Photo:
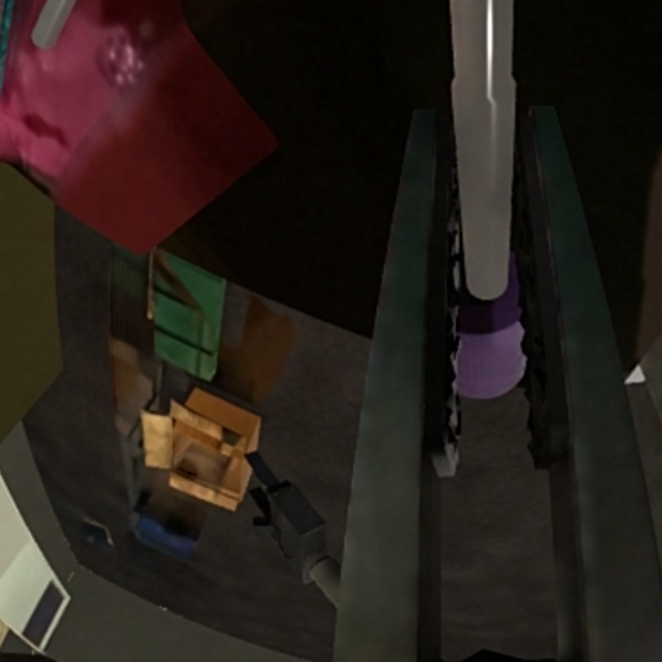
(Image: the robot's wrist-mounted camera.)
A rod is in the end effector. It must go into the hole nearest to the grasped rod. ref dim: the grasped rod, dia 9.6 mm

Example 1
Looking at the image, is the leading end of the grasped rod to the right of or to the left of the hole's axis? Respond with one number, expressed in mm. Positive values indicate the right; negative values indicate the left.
2
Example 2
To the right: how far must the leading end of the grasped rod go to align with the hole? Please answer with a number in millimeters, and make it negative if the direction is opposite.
-2
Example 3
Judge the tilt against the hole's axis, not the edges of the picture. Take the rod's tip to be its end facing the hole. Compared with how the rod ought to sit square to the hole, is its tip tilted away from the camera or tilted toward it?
Away from the camera
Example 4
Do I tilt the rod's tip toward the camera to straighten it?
Yes.
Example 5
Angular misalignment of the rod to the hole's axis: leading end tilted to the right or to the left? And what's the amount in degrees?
0°
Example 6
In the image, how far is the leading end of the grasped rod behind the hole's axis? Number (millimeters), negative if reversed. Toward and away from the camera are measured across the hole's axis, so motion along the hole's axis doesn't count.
-2
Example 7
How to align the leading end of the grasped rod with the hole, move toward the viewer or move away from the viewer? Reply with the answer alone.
away
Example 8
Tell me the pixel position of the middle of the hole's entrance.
x=478, y=285
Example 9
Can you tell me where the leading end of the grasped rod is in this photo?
x=487, y=284
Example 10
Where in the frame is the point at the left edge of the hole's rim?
x=456, y=286
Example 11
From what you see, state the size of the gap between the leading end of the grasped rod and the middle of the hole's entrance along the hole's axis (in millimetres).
3 mm
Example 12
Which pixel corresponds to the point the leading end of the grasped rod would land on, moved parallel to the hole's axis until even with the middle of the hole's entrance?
x=487, y=292
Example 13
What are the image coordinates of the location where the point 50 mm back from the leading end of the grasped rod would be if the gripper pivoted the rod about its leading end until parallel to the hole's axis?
x=484, y=109
